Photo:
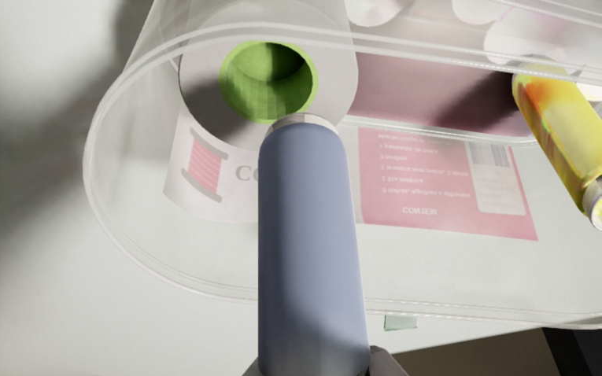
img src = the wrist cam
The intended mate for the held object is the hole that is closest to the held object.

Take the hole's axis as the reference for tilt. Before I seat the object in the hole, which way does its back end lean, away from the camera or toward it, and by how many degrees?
Away from the camera, by 8 degrees.

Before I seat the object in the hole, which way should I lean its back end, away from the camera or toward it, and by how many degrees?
Toward the camera, by 8 degrees.

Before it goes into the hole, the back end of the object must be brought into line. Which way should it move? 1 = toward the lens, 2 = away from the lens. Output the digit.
1

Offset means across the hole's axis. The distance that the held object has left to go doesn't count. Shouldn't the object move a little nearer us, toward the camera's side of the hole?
No

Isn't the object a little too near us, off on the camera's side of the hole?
Yes

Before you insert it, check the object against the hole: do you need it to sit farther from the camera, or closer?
Farther

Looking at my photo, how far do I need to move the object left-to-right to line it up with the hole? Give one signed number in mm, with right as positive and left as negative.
-6.4 mm

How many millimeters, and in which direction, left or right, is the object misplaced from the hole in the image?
6.4 mm, right
